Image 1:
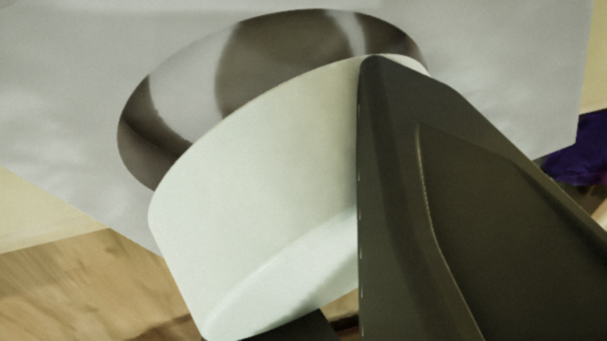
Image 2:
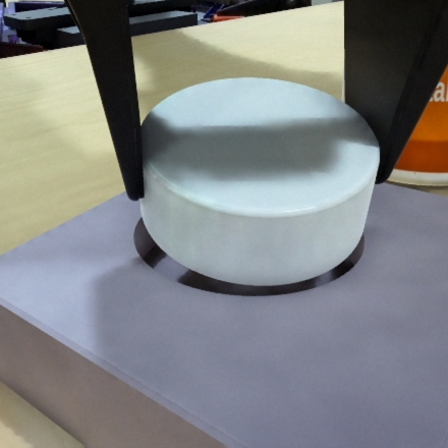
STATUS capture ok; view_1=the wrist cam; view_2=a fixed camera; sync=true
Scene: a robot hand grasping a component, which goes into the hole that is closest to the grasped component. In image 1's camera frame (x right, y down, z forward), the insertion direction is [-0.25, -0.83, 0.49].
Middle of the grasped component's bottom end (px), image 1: x=294, y=159
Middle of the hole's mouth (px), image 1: x=279, y=127
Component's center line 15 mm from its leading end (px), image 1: x=346, y=248
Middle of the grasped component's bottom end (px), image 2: x=249, y=202
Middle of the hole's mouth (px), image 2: x=244, y=230
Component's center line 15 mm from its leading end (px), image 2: x=254, y=142
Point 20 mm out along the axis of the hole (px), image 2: x=244, y=139
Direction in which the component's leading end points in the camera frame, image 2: [0.05, 0.80, 0.59]
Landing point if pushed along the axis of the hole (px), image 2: x=249, y=230
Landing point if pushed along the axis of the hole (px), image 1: x=283, y=123

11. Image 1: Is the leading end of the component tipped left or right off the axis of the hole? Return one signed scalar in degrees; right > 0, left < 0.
-13

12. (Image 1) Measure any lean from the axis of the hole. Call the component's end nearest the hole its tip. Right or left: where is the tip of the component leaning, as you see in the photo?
left

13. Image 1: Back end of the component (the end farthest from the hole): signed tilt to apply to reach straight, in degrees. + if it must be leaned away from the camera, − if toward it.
-9°

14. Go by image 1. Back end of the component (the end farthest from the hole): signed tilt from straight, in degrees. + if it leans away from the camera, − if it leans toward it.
9°

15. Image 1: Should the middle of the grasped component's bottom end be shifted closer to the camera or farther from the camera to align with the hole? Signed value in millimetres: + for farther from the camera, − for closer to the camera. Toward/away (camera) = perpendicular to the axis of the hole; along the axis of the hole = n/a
0

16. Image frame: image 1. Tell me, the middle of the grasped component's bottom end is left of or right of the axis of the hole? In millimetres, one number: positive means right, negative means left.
1

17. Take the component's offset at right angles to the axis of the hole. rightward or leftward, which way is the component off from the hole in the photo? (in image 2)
rightward

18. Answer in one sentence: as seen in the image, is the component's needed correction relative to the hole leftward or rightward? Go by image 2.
Its needed correction is leftward.
